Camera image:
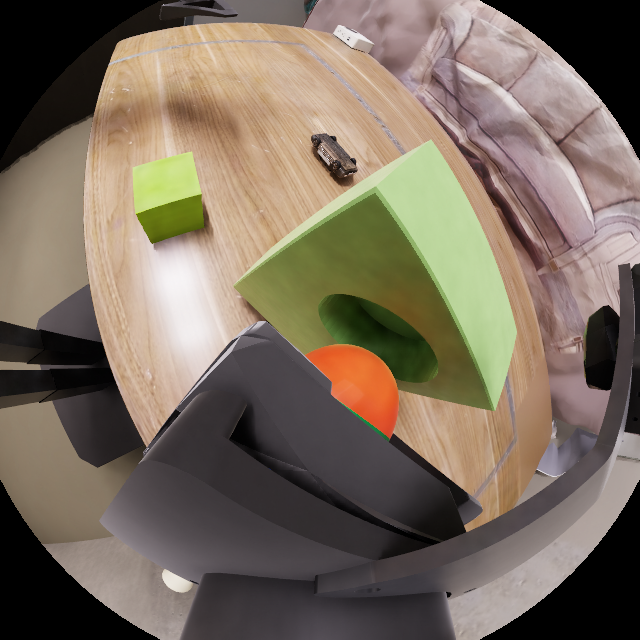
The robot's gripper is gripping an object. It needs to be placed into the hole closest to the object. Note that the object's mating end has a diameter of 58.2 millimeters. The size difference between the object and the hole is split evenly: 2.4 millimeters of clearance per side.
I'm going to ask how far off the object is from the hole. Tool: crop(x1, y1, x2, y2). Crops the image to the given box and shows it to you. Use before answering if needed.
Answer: crop(290, 280, 490, 480)
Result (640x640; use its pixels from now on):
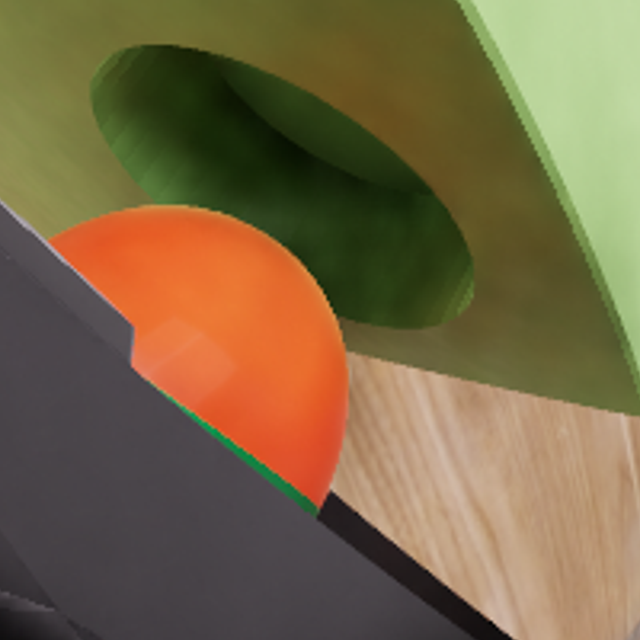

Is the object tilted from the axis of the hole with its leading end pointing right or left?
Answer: right

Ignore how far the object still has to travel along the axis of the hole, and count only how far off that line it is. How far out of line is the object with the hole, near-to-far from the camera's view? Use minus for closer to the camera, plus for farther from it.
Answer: +11.4 mm

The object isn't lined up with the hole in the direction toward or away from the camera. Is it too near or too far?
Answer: Too far

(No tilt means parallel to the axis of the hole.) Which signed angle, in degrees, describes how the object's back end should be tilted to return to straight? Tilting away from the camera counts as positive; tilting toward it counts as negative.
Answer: -4°

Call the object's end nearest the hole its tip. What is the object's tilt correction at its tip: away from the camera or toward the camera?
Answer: The tip needs 4° away from the camera.

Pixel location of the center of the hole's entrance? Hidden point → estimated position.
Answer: (270, 205)

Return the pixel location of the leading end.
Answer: (266, 245)

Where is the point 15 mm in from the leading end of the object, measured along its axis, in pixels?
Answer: (211, 322)

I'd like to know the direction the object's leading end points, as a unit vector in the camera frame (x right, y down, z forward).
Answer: [0.61, -0.74, 0.27]

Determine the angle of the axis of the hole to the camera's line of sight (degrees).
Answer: 66

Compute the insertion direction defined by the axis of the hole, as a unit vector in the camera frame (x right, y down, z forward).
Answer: [0.58, -0.73, 0.35]

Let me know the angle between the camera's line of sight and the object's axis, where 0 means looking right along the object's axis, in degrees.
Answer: 73

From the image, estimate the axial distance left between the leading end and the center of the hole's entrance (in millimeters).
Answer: 1.0

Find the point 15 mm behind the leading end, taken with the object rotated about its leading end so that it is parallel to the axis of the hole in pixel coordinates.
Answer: (215, 323)

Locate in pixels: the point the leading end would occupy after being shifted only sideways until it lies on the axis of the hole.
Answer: (266, 210)

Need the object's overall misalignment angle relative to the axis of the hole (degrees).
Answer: 5
